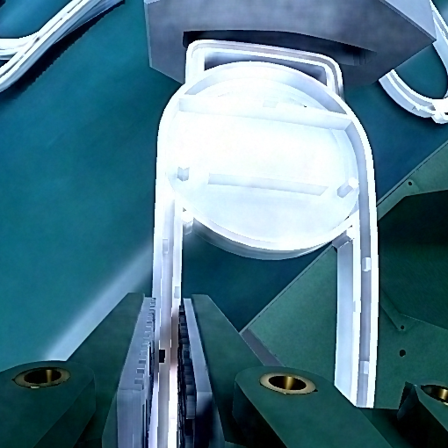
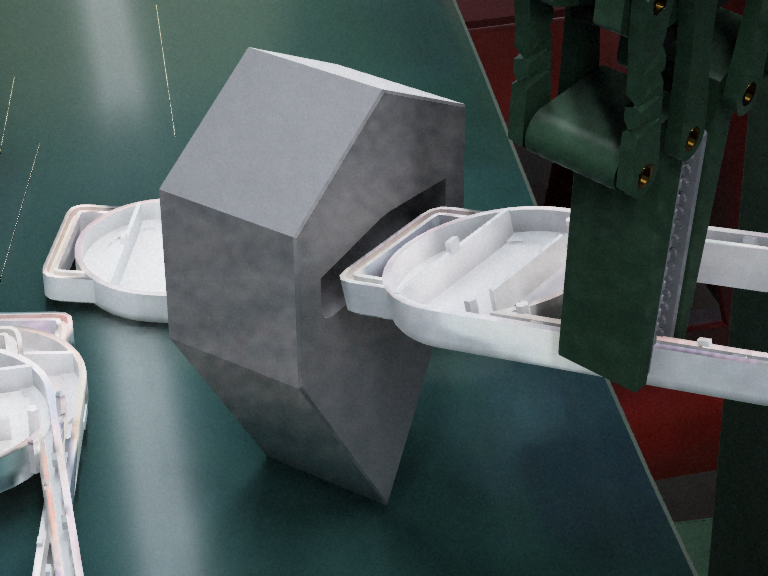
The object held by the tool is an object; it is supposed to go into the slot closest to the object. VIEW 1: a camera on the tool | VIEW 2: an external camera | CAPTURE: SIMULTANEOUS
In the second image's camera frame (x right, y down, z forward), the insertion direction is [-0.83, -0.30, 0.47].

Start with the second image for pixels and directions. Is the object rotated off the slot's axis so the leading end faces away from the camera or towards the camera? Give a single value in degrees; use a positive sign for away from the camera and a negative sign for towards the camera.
11

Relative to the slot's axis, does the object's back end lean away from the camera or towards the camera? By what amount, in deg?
11 deg towards

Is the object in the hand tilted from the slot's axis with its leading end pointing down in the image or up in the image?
Down

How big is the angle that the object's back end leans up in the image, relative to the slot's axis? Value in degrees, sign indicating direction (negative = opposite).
9

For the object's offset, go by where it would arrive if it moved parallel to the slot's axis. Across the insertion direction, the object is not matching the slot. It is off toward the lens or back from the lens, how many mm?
Toward the lens, 6.4 mm.

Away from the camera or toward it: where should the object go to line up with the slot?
Away from it
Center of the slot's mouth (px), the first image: (282, 43)
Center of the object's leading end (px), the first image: (262, 54)
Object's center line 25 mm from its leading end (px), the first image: (265, 113)
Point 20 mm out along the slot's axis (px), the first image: (286, 94)
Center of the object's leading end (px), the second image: (387, 257)
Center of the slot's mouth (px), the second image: (385, 243)
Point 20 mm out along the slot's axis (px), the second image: (444, 264)
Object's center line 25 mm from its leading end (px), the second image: (457, 268)
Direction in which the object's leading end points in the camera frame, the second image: [-0.77, -0.12, 0.62]
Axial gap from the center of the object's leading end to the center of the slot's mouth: 0.0056 m
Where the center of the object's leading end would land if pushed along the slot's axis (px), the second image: (371, 251)
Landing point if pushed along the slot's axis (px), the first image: (261, 40)
